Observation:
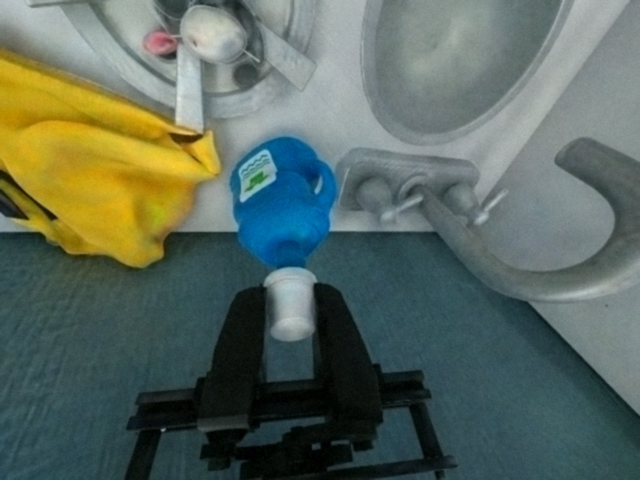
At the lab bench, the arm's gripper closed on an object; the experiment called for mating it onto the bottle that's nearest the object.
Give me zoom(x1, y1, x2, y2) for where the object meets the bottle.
zoom(210, 220, 340, 350)
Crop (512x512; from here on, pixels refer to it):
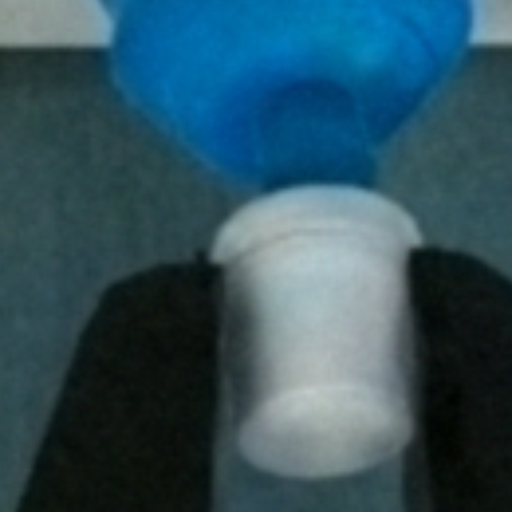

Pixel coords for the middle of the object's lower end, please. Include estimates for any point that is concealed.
(318, 249)

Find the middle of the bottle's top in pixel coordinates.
(320, 184)

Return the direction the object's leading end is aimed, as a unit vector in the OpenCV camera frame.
[-0.12, -0.68, 0.72]

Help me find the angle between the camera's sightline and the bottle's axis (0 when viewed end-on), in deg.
49.0°

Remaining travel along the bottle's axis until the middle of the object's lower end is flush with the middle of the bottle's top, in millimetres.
12.5 mm

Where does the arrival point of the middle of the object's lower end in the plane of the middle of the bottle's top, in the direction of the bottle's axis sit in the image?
(304, 173)

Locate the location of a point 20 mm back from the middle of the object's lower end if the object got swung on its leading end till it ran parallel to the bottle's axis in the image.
(345, 398)

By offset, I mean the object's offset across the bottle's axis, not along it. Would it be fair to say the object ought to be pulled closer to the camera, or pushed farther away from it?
pushed

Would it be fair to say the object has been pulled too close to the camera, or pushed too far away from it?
pulled

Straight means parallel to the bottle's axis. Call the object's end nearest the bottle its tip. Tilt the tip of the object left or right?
Left

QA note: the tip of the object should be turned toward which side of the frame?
Left

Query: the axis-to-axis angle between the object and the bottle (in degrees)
6.2°
